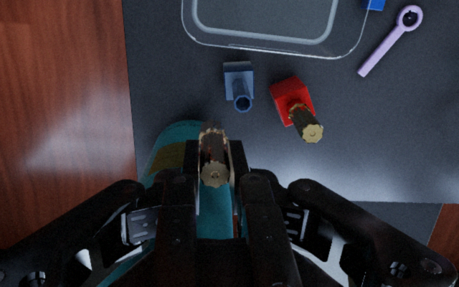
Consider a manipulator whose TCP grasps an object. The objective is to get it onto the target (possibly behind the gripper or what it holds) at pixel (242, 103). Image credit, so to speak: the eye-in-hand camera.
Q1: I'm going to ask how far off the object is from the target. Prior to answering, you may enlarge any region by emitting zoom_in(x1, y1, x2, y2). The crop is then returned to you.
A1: zoom_in(140, 50, 280, 190)
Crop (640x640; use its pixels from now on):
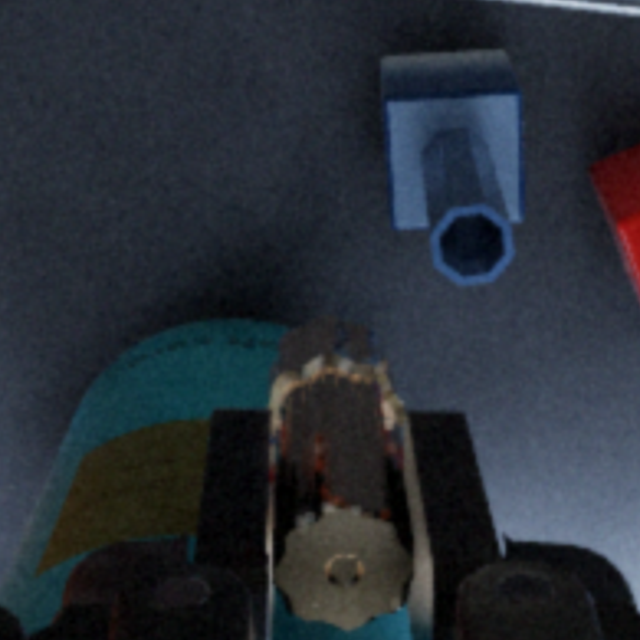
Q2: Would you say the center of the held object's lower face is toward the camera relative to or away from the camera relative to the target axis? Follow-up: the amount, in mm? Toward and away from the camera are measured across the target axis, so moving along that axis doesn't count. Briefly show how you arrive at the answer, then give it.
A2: Leading end at [329, 371], target at [471, 245]
Gap along the axis ≈ 28.9 mm
Pushed straight on, it lands at [334, 299]
Its miss has a component of 45.9 px away from the camera
Scale that way ≈ 6.13 px/mm
Offset = 45.9 / 6.13 = 7.5 mm
Final answer: Away, 7.5 mm
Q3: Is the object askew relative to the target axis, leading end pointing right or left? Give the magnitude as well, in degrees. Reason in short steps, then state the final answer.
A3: Leading end at [329, 371]
50 mm back along its center line: [343, 555]
If it were straight, that would be at [317, 552]
The difference has a component of 25.0 px right
At about 9.3 px/mm, that's 25.0 / 9.3 = 2.7 mm
Its tail end leans asin(2.7 / 50) = 3° that way, so its leading end points left
Final answer: Left, 3°
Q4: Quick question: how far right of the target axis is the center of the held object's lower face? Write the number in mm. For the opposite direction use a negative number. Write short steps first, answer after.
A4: Leading end at [329, 371], target at [471, 245]
Gap along the axis ≈ 28.9 mm
Pushed straight on, it lands at [334, 299]
Its miss has a component of 140.3 px left
Scale that way ≈ 6.45 px/mm
Offset = 140.3 / 6.45 = 21.8 mm
Final answer: -21.8
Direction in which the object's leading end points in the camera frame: [-0.08, -0.43, 0.90]
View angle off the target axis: 18°
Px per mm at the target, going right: 6.5
